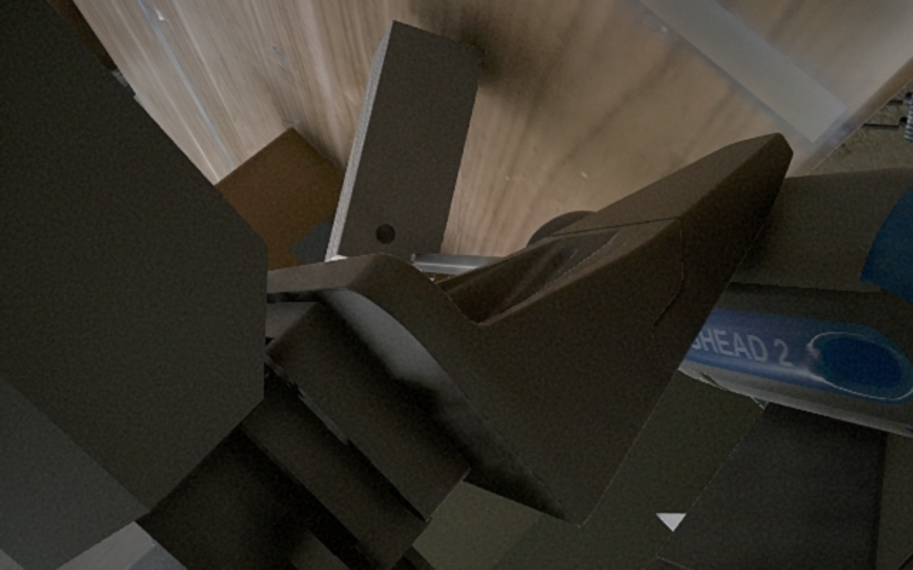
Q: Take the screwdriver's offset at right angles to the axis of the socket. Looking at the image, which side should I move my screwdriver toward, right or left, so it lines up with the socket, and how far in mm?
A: Left, 8.0 mm
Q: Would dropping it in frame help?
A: No
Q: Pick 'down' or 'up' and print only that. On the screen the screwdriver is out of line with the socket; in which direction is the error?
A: down
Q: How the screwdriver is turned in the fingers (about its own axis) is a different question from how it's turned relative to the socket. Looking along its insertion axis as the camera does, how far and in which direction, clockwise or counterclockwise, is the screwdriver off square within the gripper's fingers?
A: It's 27° counterclockwise off square in the fingers.
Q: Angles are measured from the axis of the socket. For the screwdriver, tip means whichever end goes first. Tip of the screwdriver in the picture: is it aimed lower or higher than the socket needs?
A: higher
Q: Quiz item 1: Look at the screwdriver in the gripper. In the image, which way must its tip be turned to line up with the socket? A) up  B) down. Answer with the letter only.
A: B
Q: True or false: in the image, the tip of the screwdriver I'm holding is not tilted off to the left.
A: False
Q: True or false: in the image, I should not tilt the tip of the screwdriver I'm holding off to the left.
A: True
